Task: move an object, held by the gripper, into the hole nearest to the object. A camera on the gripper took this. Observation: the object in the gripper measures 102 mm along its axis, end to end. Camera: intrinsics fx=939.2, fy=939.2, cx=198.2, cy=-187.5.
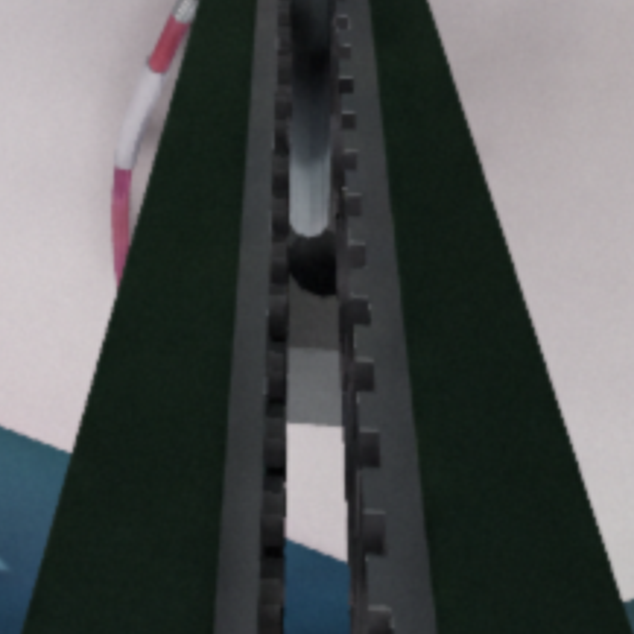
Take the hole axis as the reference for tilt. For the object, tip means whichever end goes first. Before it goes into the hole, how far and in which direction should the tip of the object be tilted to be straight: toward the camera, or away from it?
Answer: 7° toward the camera
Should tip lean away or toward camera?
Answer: toward
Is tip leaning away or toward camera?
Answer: away
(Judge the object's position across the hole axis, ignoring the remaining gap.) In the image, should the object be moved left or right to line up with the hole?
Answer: Right
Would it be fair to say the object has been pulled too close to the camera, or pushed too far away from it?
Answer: pulled
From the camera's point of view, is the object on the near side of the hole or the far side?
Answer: The near side.
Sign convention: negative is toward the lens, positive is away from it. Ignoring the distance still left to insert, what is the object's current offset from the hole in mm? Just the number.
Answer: -6.6
